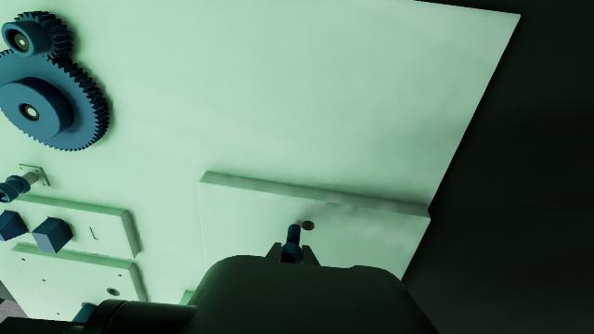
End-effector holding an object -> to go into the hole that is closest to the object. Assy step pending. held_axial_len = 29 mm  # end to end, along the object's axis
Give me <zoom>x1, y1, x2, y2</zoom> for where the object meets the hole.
<zoom>230, 180, 330, 280</zoom>
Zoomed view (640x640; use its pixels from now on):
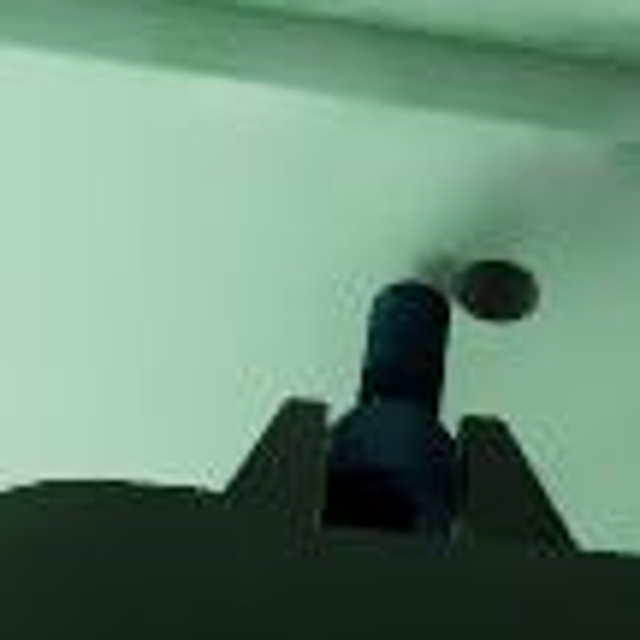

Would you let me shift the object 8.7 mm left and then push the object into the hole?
Not yet. That move goes the wrong way. Tilt the object's tail end 3.9 deg away from the camera, pivoting on its leading end. Shift the object 8.7 mm right. Then push it straight in.

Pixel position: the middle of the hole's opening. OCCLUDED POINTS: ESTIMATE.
(497, 292)

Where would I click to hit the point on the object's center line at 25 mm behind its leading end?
(384, 490)

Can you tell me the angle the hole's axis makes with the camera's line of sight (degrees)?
44.6 deg

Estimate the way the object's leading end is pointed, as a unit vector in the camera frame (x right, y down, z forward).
[0.09, -0.48, 0.87]

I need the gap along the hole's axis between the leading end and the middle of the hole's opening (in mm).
4.0 mm

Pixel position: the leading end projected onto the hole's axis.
(494, 320)

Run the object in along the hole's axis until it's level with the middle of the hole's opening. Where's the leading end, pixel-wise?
(415, 280)
